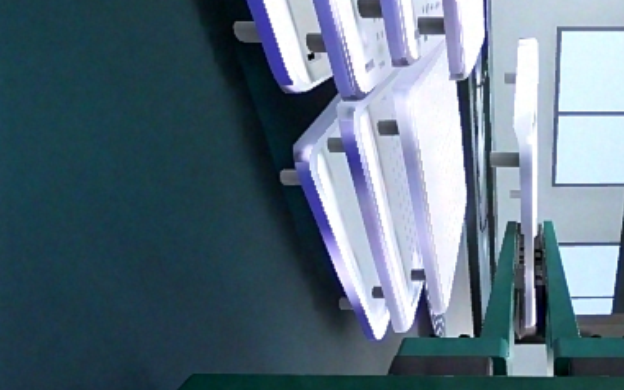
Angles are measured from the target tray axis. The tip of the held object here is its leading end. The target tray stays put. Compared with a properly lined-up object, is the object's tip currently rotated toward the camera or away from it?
The tip is rotated 3° away from the camera.
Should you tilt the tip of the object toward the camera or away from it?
toward
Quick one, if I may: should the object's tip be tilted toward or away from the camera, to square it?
Toward
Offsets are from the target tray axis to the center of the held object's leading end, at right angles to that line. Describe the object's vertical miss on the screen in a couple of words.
Too far down
